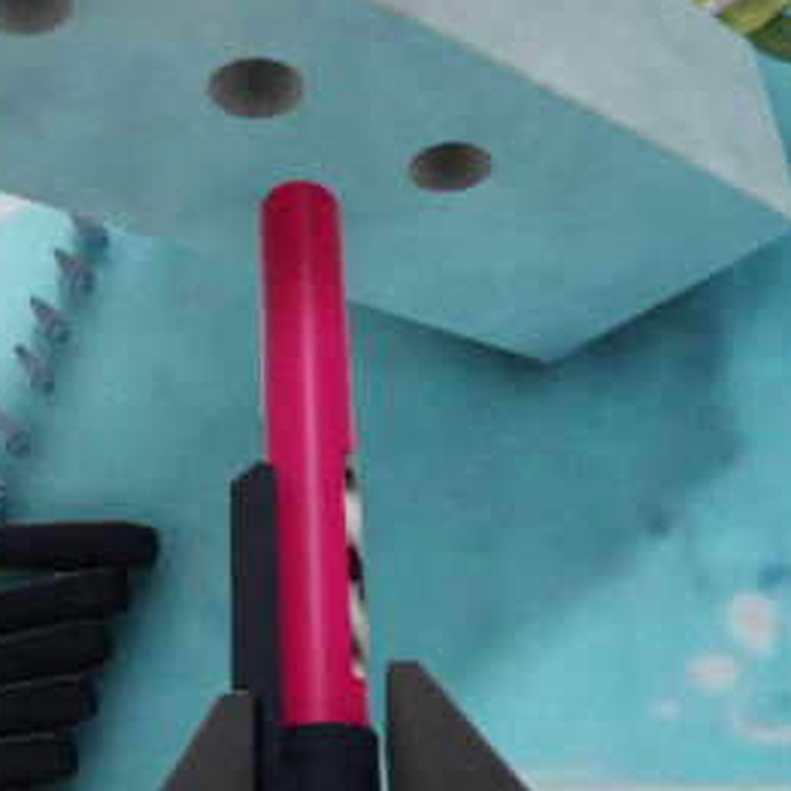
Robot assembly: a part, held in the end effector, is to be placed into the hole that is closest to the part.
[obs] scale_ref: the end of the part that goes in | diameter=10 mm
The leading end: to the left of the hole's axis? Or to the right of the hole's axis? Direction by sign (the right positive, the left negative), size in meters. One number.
+0.0051
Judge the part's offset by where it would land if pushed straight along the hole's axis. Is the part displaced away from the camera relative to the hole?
Yes
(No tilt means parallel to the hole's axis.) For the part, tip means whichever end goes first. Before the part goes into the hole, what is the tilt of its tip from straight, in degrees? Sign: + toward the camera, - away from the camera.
-8°
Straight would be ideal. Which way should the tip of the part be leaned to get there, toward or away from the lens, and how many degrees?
Toward the lens, 8°
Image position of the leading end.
[299, 205]
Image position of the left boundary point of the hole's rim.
[206, 90]
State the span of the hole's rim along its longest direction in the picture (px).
97
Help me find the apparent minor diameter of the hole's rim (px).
60
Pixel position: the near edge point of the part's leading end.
[299, 178]
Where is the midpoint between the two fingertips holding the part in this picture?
[320, 724]
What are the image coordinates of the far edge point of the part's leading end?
[299, 231]
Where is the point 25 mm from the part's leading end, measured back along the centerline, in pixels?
[305, 373]
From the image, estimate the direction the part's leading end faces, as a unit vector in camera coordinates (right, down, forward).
[-0.03, -0.83, 0.56]
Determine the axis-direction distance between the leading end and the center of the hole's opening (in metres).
0.0174
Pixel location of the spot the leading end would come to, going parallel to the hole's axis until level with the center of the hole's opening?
[295, 96]
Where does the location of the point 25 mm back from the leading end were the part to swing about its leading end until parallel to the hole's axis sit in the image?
[306, 387]
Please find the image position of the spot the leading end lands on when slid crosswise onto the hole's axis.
[257, 198]
